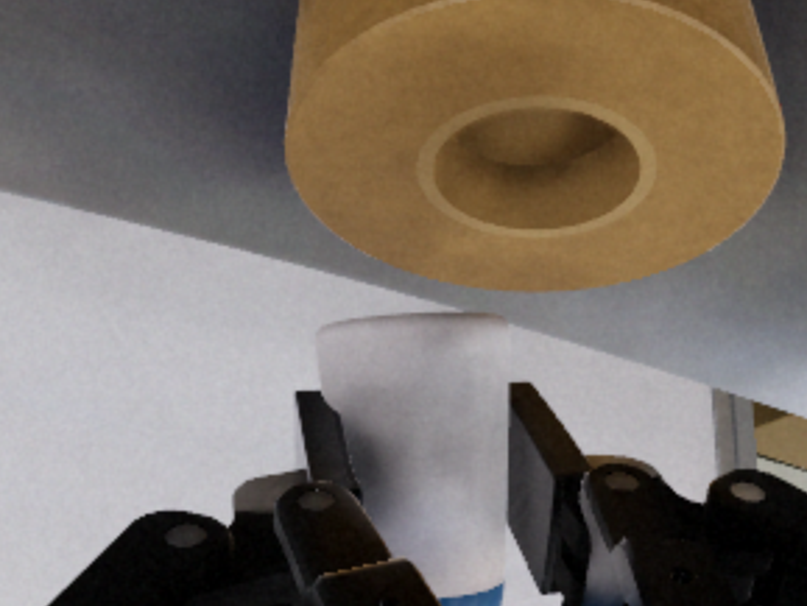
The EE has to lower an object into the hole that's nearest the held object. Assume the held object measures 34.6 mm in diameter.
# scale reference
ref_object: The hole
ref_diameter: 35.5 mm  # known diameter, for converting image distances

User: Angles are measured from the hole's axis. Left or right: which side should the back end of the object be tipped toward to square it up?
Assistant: Left
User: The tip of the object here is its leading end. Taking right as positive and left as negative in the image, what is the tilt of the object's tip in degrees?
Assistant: -4.8°
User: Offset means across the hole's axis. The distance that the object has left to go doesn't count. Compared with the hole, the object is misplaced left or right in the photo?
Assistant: Left
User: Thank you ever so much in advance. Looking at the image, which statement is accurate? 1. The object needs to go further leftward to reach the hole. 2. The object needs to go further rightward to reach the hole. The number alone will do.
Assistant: 2
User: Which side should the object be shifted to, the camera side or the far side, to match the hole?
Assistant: The camera side, 16.6 mm.
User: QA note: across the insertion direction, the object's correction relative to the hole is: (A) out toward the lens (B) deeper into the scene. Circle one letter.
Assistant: A
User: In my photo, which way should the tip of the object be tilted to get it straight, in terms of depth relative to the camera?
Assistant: Away from the camera
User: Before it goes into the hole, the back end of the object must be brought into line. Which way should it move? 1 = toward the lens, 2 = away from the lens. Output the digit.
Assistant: 1
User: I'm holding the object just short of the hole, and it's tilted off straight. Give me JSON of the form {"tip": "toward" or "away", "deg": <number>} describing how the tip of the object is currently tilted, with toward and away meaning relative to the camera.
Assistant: {"tip": "toward", "deg": 21.9}
